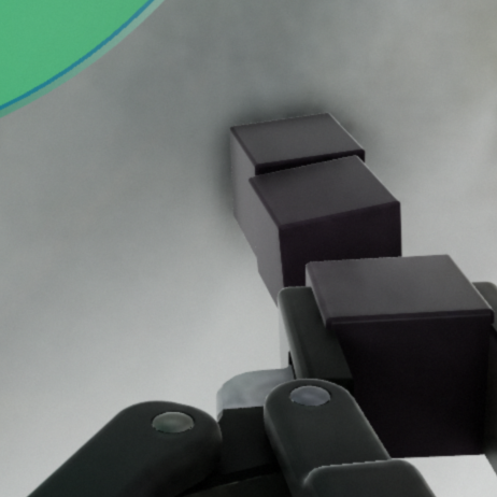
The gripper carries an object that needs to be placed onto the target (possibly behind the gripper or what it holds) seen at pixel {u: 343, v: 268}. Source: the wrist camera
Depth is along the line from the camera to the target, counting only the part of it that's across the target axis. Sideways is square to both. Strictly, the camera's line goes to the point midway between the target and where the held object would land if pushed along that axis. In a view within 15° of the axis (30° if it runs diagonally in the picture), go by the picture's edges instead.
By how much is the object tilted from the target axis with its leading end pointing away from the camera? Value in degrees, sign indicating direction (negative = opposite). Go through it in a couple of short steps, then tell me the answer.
Leading end at (376, 322)
20 mm back along its center line: (401, 373)
If it were straight, that would be at (421, 387)
The difference has a component of 20.7 px towards the camera
At about 4.67 px/mm, that's 20.7 / 4.67 = 4.4 mm
Its tail end leans asin(4.4 / 20) = 13° that way, so its leading end points away from the camera
Final answer: 13
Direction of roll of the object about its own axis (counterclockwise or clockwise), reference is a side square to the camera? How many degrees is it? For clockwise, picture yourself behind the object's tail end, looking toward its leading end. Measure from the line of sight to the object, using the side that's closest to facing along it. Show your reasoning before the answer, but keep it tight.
Across its leading end, its midline runs from (305, 325) to (448, 318)
Square to the camera, that would run from (312, 350) to (442, 292)
So it's rolled about 24° clockwise
Final answer: clockwise, 24 degrees
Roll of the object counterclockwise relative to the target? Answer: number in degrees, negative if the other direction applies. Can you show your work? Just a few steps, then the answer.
Across its leading end, its midline runs from (305, 325) to (448, 318)
Matched to the target, that would run from (306, 331) to (448, 312)
So it's rolled about 5° clockwise
Final answer: -5
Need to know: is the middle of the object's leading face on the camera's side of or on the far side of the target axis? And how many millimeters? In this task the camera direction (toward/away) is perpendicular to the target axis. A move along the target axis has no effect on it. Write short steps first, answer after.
Leading end at (376, 322), target at (343, 268)
Gap along the axis ≈ 25.1 mm
Pushed straight on, it lands at (331, 256)
Its miss has a component of 16.8 px towards the camera
Scale that way ≈ 4.0 px/mm
Offset = 16.8 / 4.0 = 4.2 mm
Final answer: camera's side, 4.2 mm
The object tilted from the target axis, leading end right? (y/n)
yes
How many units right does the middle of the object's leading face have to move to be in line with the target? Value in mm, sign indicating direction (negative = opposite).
0.7
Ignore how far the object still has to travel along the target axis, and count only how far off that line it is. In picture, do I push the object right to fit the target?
Yes
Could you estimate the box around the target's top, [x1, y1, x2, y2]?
[278, 201, 405, 332]
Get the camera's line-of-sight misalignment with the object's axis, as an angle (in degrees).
27 degrees
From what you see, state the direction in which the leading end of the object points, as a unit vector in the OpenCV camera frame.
[0.05, -0.33, 0.94]
